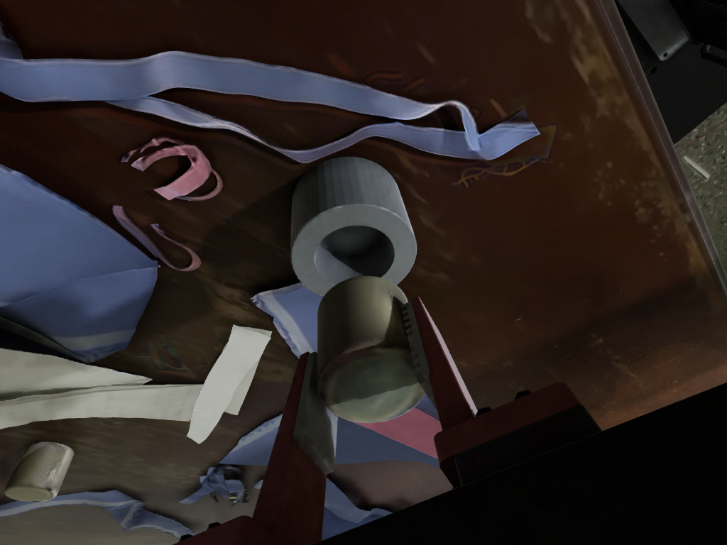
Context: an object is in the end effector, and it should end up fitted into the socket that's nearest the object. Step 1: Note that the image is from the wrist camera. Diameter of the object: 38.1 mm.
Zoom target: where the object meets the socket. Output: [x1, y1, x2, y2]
[210, 210, 470, 470]
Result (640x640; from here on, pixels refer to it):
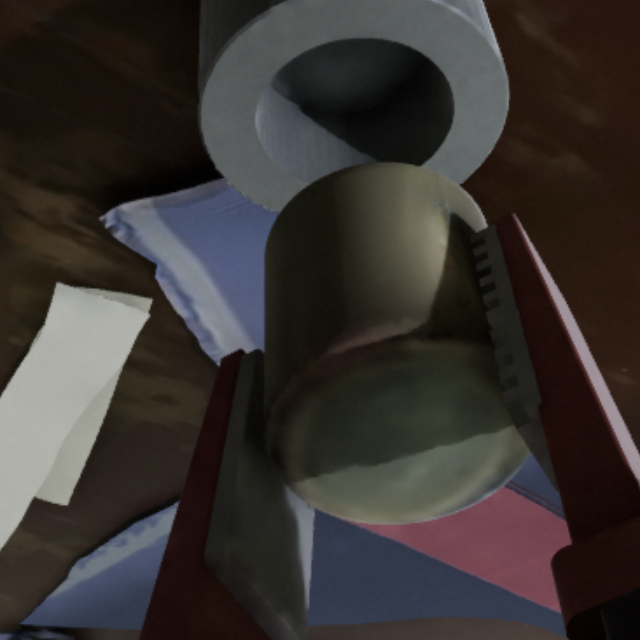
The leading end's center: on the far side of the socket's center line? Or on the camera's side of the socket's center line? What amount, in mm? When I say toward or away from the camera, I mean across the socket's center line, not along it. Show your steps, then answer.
Leading end at [377, 251], socket at [356, 118]
Gap along the axis ≈ 34.2 mm
Pushed straight in, it lands at [357, 120]
Its miss has a component of 1.9 px away from the camera
Scale that way ≈ 3.85 px/mm
Offset = 1.9 / 3.85 = 0.5 mm
Answer: 0.5 mm to the far side
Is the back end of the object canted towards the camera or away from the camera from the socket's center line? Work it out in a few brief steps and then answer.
If it were straight, the object would be seen about 49° from end-on
It's seen about 38° from end-on
Its back end leans 49 - 38 = 11° towards the camera, so its leading end points away from the camera
Answer: towards
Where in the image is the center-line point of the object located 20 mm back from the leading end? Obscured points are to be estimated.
[389, 332]
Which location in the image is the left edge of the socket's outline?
[257, 133]
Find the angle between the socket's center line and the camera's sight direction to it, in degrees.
41
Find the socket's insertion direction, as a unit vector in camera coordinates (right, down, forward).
[-0.12, -0.68, 0.73]
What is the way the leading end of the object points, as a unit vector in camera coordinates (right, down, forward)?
[-0.10, -0.53, 0.84]
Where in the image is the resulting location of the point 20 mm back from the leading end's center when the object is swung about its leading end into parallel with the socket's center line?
[392, 348]
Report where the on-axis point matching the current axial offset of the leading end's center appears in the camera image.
[376, 250]
